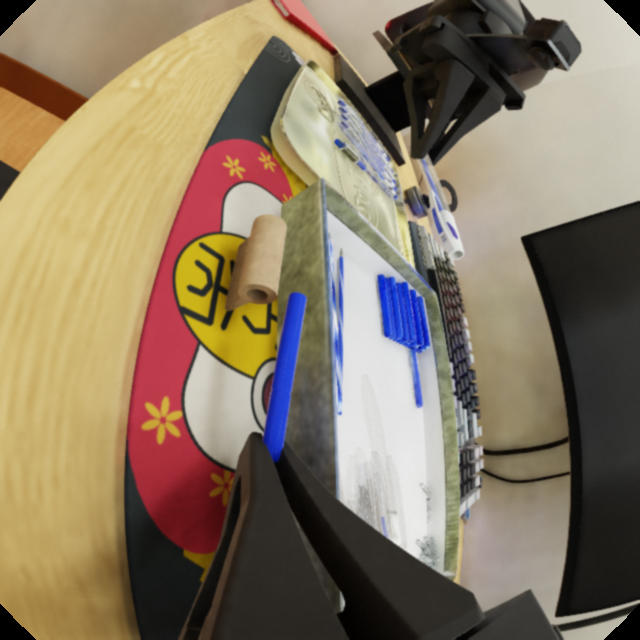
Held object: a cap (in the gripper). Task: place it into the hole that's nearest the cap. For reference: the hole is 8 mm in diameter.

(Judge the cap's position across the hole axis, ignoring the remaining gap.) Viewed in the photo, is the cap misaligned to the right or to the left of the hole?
Right
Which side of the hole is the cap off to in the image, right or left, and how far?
Right, 14.7 mm
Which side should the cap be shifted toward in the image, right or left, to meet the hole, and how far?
Left, 14.7 mm
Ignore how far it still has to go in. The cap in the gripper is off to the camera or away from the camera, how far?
To the camera, 6.3 mm.
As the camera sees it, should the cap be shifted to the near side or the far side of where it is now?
the far side
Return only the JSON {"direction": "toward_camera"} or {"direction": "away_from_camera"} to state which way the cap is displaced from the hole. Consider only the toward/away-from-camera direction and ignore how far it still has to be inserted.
{"direction": "toward_camera"}
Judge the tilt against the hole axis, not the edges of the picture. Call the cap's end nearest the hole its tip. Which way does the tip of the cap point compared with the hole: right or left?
Right
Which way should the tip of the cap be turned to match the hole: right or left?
Left
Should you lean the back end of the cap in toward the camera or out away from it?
toward
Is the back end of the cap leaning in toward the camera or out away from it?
away
